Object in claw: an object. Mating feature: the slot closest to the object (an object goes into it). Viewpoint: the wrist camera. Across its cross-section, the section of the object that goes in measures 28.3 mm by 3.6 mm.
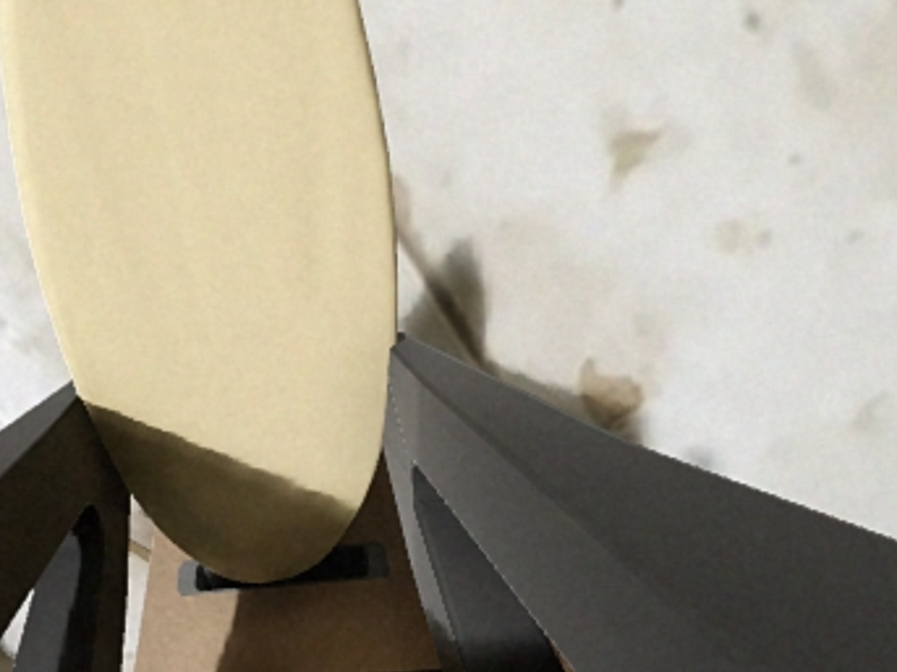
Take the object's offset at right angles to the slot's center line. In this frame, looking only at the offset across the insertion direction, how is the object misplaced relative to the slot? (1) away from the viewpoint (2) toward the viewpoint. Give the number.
2
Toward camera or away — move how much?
3.4 mm away from the camera.
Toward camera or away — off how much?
3.4 mm toward the camera.
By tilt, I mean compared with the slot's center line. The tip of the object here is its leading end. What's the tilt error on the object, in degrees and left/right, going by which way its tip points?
4° left
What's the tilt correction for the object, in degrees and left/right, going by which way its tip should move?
4° right
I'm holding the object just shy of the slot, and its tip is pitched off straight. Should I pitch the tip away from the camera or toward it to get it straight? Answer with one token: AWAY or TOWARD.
TOWARD
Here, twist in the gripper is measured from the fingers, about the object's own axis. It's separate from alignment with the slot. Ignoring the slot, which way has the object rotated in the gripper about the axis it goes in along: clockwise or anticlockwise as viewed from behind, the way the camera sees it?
anticlockwise
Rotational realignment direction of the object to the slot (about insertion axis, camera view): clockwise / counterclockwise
clockwise
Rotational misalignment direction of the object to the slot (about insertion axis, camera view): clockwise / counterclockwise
counterclockwise
